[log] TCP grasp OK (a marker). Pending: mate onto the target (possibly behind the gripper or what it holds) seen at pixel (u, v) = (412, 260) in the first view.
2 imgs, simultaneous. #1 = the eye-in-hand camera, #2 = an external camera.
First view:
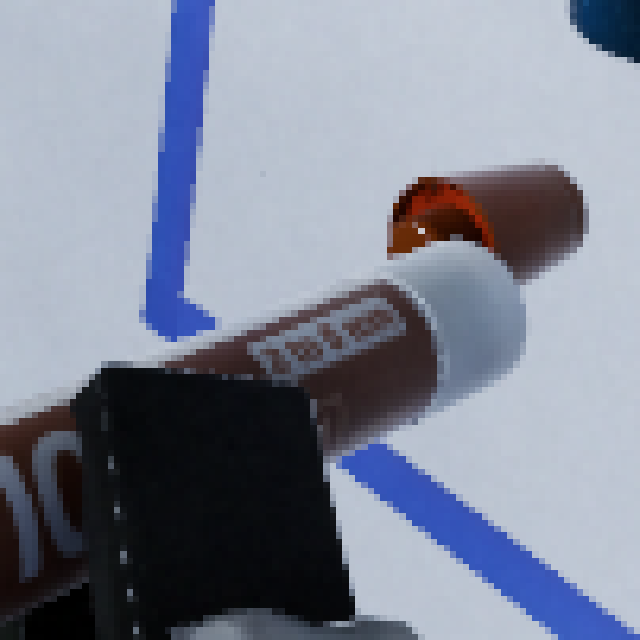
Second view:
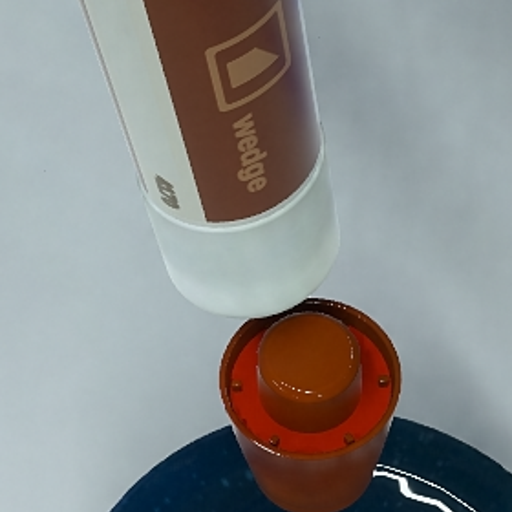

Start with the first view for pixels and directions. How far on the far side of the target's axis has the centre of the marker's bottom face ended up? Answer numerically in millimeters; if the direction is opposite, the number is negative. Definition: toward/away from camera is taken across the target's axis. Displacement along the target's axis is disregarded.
-8.9

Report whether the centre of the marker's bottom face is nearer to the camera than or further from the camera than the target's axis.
Nearer
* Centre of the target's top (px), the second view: x=308, y=352
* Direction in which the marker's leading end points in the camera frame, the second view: [0.25, 0.49, 0.84]
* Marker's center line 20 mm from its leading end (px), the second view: x=222, y=127
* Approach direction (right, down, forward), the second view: [0.18, 0.45, 0.87]
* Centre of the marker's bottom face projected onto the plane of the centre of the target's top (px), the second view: x=253, y=261
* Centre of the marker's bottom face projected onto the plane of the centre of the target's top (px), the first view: x=484, y=305
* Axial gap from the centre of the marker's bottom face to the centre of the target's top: 3.4 mm
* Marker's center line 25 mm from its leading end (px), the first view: x=330, y=372
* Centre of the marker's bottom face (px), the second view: x=251, y=245
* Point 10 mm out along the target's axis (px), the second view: x=306, y=305
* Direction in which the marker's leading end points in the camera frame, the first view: [0.76, -0.31, 0.57]
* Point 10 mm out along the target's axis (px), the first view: x=356, y=279
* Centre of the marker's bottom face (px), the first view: x=466, y=313
